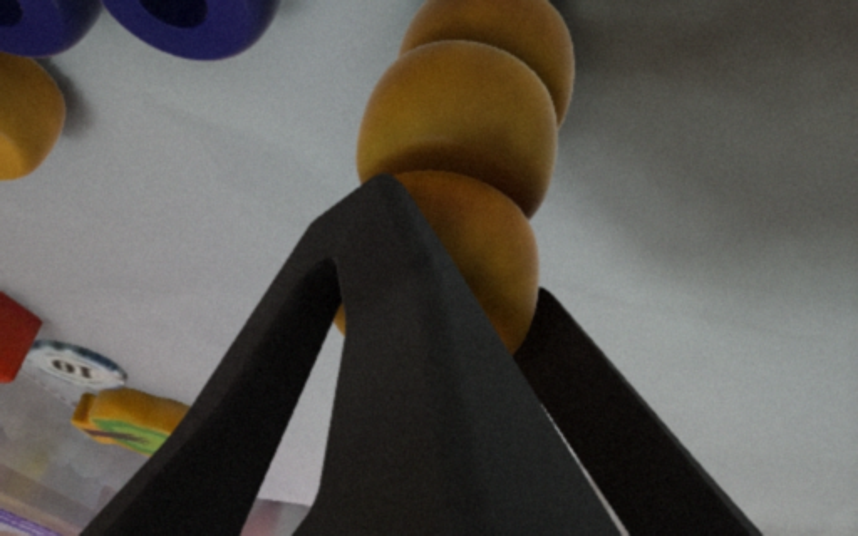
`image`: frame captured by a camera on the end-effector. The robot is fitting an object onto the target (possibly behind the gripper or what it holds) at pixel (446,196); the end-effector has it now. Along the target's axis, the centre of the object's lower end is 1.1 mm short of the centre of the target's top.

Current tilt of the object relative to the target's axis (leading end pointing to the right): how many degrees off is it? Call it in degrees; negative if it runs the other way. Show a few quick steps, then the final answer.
Leading end at [444, 225]
10 mm back along its center line: [432, 281]
If it were straight, that would be at [433, 284]
The difference has a component of 0.8 px to the left
At about 7.26 px/mm, that's 0.8 / 7.26 = 0.1 mm
Its tail end leans asin(0.1 / 10) = 1° that way, so its leading end points to the right
=> 1
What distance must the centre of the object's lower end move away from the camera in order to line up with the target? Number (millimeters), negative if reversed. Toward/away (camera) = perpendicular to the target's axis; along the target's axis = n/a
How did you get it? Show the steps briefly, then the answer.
Leading end at [444, 225], target at [446, 196]
Gap along the axis ≈ 1.1 mm
Pushed straight on, it lands at [446, 219]
Its miss has a component of 22.4 px further from the camera
Scale that way ≈ 4.1 px/mm
Offset = 22.4 / 4.1 = 5.5 mm
=> -5.5
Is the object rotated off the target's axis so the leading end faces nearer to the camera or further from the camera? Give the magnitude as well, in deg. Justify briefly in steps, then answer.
If it were straight, the object would be seen about 56° from end-on
It's seen about 52° from end-on
Its tail end leans 56 - 52 = 4° nearer to the camera, so its leading end points further from the camera
=> 4 degrees further
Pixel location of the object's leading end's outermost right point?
[532, 244]
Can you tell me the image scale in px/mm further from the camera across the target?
4.3
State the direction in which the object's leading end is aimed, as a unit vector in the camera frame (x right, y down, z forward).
[0.18, -0.80, 0.57]
